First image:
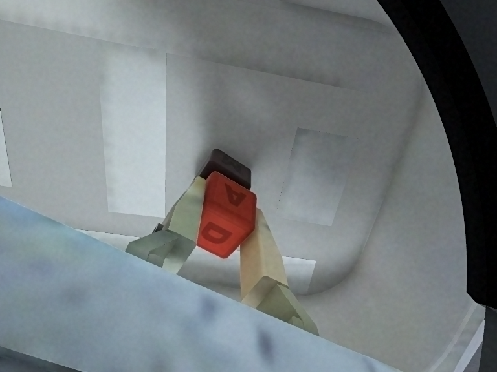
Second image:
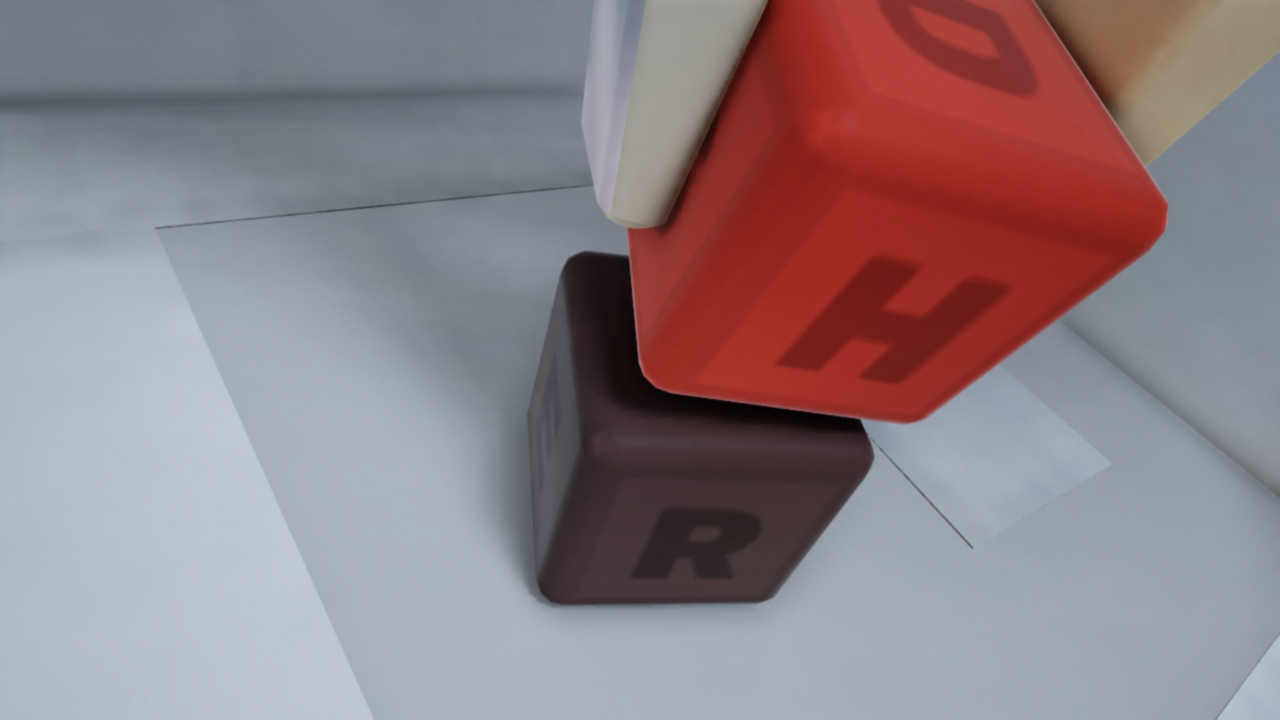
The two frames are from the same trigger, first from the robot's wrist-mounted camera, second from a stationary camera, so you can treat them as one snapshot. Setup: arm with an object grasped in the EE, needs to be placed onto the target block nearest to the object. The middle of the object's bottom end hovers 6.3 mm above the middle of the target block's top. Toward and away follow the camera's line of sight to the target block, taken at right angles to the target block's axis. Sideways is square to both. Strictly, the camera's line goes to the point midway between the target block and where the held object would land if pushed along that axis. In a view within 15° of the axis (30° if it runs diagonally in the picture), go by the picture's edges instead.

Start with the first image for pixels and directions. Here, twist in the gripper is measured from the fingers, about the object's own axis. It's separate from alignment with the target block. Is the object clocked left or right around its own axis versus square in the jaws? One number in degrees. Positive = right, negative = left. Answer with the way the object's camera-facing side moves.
1

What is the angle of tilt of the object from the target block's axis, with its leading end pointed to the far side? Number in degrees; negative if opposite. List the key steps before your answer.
If it were straight, the object would be seen about 26° from end-on
It's seen about 38° from end-on
Its rear end leans 38 - 26 = 12° to the far side, so its leading end points to the near side
=> -12

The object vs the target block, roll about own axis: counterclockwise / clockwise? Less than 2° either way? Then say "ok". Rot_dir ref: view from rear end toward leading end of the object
ok

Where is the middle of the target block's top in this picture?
(218, 193)

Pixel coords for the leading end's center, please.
(223, 198)

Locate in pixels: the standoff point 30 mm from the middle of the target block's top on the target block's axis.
(212, 214)

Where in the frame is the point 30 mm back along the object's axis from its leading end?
(216, 229)

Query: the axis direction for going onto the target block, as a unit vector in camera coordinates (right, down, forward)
[0.01, -0.40, 0.92]

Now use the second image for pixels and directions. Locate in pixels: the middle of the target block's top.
(716, 340)

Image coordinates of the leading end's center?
(758, 293)

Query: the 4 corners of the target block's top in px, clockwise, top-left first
(571, 242), (798, 271), (883, 454), (598, 438)

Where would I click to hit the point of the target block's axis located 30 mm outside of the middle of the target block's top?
(821, 105)

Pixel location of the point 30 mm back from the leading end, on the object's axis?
(924, 78)

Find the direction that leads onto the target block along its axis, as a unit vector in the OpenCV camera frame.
[-0.26, 0.70, 0.66]

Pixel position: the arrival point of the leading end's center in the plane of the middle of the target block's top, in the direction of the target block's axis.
(739, 332)

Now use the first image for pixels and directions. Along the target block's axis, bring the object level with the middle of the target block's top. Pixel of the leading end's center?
(223, 194)

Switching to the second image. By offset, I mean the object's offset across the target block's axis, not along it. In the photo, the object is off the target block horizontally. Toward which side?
The right side

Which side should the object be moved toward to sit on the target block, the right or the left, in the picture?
left

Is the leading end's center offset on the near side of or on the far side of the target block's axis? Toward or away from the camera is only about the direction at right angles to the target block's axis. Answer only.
Far side

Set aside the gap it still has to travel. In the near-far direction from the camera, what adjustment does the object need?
Move it nearer the camera.
